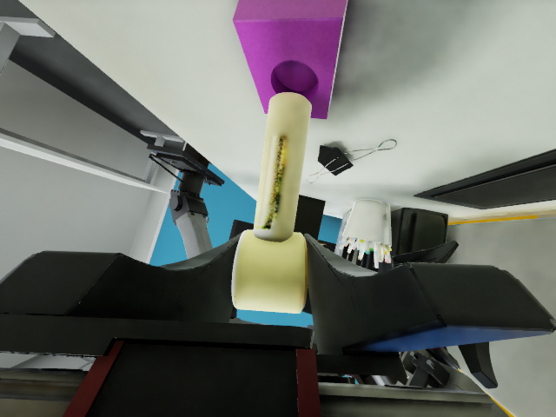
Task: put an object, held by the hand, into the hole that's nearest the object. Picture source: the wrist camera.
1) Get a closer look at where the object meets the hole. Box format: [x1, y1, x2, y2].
[180, 0, 470, 290]
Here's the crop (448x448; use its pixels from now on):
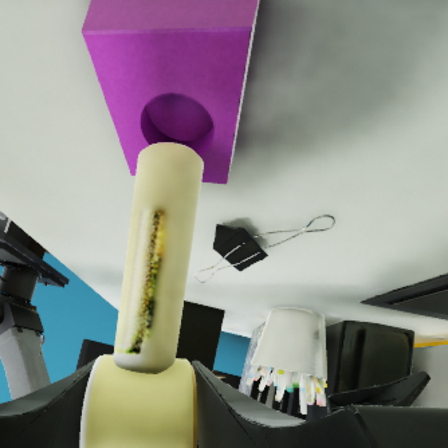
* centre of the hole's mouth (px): (176, 131)
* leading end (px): (169, 158)
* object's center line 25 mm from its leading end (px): (164, 212)
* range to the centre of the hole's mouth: 15.1 cm
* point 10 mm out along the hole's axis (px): (171, 150)
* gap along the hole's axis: 11.9 mm
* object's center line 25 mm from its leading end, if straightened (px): (157, 206)
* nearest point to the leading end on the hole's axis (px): (170, 153)
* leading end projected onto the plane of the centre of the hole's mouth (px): (175, 135)

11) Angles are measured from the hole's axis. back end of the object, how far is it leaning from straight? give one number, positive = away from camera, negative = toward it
+12°

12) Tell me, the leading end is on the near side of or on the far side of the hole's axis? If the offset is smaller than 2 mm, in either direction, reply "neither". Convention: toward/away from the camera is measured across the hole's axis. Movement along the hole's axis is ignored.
far side

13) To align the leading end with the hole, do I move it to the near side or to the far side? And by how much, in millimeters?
2.7 mm to the near side
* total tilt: 16 deg
